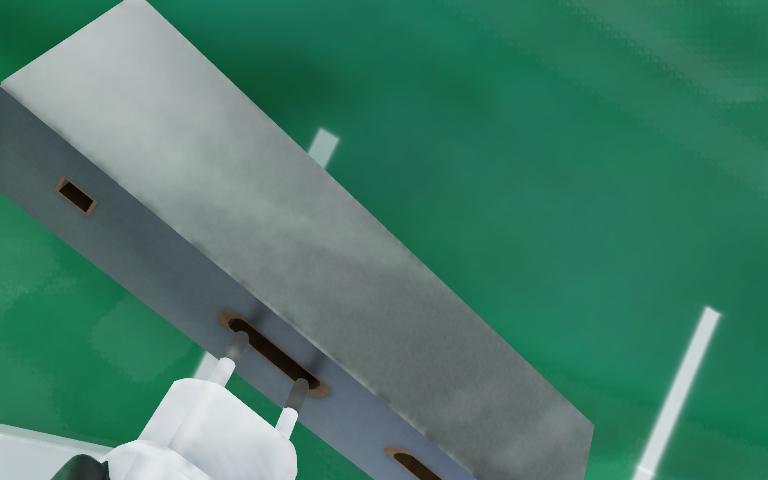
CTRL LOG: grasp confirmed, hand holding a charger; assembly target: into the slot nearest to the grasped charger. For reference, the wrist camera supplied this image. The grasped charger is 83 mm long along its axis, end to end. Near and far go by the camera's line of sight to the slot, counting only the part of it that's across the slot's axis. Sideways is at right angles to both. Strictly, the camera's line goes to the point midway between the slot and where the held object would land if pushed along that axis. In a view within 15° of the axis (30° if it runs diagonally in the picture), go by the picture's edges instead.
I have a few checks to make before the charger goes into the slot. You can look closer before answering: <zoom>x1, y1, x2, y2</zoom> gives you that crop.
<zoom>150, 250, 380, 480</zoom>
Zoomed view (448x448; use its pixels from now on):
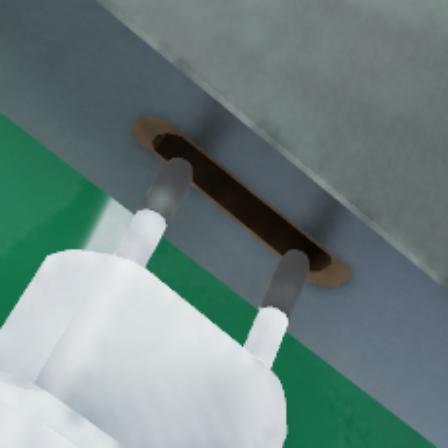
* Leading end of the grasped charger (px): [241, 209]
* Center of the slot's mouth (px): [243, 204]
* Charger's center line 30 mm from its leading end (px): [136, 430]
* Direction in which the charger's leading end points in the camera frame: [0.20, -0.57, 0.80]
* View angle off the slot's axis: 67°
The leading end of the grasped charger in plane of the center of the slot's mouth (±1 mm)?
Yes
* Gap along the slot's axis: 0.06 cm
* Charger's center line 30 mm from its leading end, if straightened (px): [95, 443]
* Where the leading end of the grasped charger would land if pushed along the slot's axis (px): [244, 205]
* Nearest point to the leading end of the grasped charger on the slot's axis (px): [241, 208]
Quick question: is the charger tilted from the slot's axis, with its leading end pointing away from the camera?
Yes
